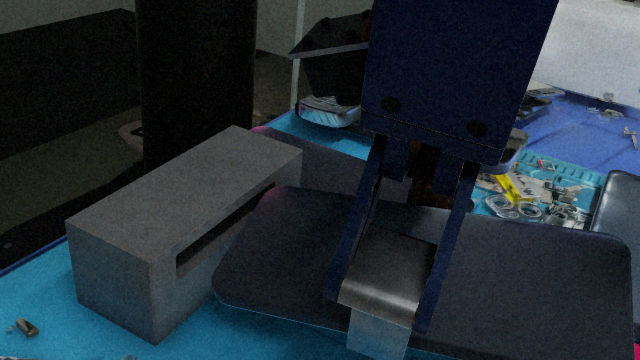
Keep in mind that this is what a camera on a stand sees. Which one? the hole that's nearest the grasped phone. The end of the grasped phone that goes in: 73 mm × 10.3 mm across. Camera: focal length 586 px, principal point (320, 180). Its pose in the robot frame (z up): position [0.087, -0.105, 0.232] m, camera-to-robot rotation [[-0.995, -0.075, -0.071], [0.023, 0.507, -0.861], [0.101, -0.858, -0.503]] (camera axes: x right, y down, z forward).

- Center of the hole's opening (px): (230, 226)
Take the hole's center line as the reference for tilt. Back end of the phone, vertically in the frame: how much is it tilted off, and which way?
12°, up
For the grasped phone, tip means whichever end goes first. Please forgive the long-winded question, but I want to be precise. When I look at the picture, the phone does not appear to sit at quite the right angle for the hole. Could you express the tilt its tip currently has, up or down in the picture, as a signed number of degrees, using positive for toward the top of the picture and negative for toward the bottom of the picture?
-12°
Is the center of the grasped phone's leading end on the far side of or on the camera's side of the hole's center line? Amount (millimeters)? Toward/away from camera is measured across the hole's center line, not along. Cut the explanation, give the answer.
1.2 mm to the far side
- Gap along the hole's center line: 7.1 mm
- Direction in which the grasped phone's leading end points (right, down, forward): [-0.93, -0.13, 0.34]
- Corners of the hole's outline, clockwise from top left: (175, 255), (275, 180), (274, 203), (176, 282)
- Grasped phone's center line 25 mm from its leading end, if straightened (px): (285, 257)
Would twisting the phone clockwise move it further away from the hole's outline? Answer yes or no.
No
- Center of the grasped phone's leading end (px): (241, 237)
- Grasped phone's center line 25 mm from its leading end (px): (289, 246)
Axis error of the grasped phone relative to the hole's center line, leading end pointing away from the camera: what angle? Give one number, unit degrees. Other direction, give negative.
0
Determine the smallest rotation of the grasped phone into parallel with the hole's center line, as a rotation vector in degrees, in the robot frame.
[-4, -8, -8]
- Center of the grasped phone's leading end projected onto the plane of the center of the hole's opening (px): (229, 232)
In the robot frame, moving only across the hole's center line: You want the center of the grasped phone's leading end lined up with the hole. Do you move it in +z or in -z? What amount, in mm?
2.8 mm +z
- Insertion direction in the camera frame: [-0.87, -0.32, 0.38]
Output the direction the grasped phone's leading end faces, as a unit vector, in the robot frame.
[0.91, -0.38, -0.15]
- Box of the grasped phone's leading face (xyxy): [207, 188, 269, 294]
